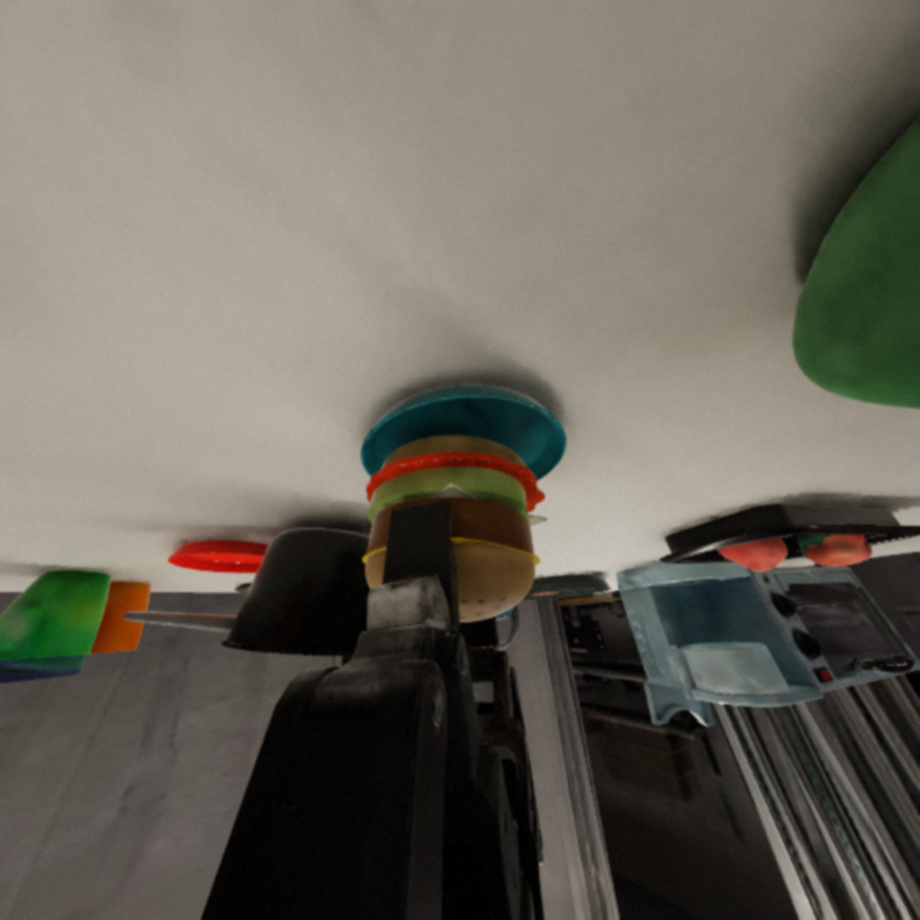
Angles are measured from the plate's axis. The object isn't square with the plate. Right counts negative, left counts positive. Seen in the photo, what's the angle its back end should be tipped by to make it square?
-5°
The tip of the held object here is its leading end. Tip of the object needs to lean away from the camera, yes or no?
No
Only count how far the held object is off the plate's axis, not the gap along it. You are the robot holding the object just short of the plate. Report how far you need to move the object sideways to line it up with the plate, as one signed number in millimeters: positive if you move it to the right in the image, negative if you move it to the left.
+4.6 mm
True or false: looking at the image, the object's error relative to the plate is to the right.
False
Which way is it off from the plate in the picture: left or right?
Left
